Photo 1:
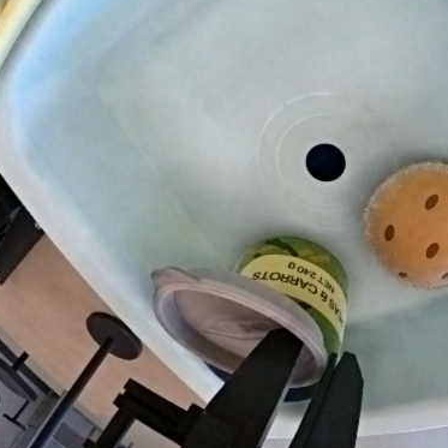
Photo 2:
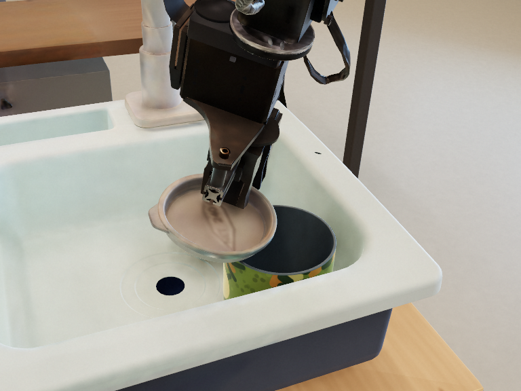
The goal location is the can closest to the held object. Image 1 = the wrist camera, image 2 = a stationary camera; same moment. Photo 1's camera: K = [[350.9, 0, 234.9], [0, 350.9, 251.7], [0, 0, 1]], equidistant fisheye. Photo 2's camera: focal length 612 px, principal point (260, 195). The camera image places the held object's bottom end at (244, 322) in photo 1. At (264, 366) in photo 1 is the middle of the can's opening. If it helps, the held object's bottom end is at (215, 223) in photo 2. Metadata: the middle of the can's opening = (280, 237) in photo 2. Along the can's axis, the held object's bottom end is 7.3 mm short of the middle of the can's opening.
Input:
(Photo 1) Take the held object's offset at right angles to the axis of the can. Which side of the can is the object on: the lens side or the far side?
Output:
the lens side

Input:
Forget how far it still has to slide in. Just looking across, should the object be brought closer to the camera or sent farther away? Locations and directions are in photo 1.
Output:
farther away

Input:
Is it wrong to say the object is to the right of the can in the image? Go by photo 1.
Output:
Yes

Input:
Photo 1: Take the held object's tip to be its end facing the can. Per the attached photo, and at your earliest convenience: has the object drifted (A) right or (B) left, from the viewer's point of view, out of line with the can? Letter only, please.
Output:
B
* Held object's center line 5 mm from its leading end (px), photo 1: (239, 334)
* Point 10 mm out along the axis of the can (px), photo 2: (281, 222)

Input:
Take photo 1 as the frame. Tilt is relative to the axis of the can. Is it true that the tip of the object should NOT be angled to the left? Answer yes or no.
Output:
no

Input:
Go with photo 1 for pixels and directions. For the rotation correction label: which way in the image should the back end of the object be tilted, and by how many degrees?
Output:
Right, 2°

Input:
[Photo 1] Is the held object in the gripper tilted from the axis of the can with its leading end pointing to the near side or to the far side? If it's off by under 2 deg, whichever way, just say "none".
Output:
Near side

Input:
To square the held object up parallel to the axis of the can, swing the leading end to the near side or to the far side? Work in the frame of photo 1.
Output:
Far side
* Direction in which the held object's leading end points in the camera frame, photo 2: [-0.23, 0.74, 0.64]
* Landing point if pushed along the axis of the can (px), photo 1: (250, 308)
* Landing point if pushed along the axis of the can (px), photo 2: (215, 233)
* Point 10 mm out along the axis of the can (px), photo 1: (257, 384)
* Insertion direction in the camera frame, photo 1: [0.33, -0.58, 0.74]
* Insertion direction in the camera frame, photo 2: [-0.04, 0.83, 0.56]
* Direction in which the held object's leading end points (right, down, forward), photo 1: [0.38, -0.72, 0.58]
